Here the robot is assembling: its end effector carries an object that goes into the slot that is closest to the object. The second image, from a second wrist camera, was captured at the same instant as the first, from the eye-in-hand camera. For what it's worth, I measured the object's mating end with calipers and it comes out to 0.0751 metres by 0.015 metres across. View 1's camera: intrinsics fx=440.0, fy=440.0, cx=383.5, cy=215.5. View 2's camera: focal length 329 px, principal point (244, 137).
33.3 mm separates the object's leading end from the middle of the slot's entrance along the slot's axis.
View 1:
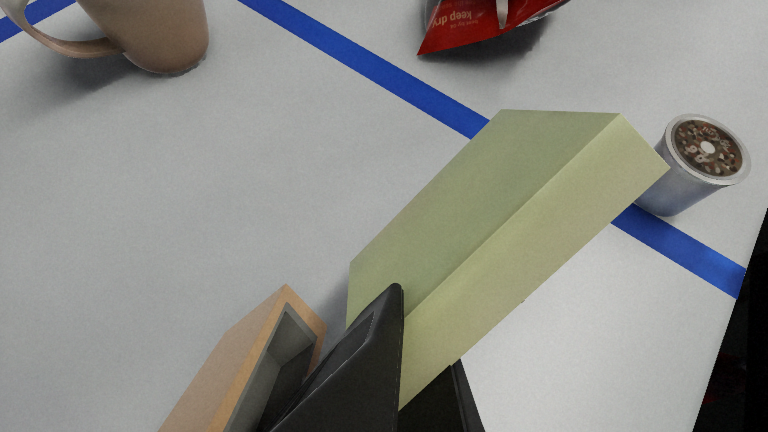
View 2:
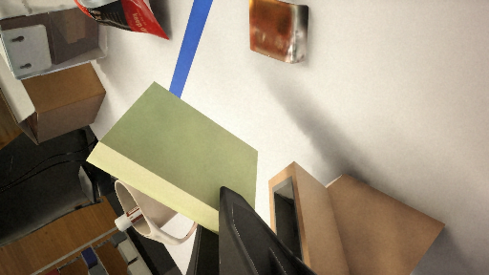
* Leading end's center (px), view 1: (363, 321)
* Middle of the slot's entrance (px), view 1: (275, 389)
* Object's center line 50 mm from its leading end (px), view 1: (488, 207)
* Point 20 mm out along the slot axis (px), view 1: (324, 352)
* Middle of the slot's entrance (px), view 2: (286, 228)
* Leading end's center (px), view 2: (248, 190)
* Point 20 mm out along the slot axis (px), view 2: (262, 211)
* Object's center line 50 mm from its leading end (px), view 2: (175, 140)
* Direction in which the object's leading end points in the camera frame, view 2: [0.77, 0.58, 0.26]
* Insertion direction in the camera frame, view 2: [0.73, 0.59, 0.35]
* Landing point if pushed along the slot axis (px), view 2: (288, 220)
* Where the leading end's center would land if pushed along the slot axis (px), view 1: (283, 382)

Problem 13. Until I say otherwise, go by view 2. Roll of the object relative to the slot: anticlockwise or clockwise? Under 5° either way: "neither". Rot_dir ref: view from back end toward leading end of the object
neither

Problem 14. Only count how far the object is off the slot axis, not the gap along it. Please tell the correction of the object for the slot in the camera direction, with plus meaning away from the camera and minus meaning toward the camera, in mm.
-3.3 mm

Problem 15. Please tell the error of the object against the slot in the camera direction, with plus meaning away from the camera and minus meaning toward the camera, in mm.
+3.3 mm

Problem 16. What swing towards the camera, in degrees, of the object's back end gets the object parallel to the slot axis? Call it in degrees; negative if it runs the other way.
5.4

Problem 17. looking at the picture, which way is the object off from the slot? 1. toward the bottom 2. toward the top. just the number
2

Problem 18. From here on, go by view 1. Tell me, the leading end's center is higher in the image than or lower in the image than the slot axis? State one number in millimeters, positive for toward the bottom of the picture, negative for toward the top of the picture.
-0.3
